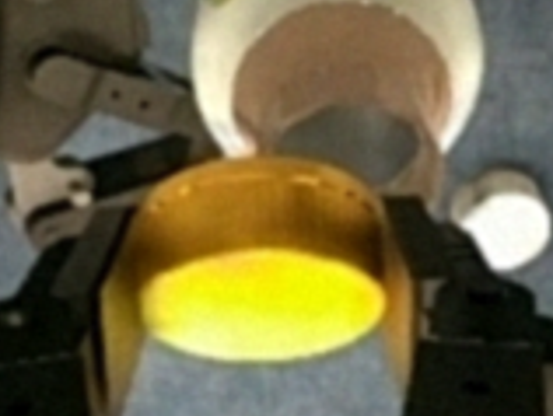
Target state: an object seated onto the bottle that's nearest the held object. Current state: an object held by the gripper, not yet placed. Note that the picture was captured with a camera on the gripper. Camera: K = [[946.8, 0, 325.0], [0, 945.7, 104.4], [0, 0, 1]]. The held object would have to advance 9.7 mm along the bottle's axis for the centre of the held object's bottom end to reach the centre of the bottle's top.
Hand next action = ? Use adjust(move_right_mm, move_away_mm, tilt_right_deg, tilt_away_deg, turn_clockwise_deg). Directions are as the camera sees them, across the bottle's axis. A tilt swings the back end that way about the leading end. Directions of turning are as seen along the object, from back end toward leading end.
adjust(15.5, -0.2, 1, -25, 0)
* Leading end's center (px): (261, 219)
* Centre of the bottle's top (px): (350, 181)
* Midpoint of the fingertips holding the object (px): (261, 269)
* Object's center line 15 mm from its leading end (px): (261, 303)
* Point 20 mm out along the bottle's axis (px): (360, 249)
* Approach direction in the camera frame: [-0.06, -0.46, 0.88]
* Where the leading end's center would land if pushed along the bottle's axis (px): (261, 188)
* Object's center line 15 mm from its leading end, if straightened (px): (260, 276)
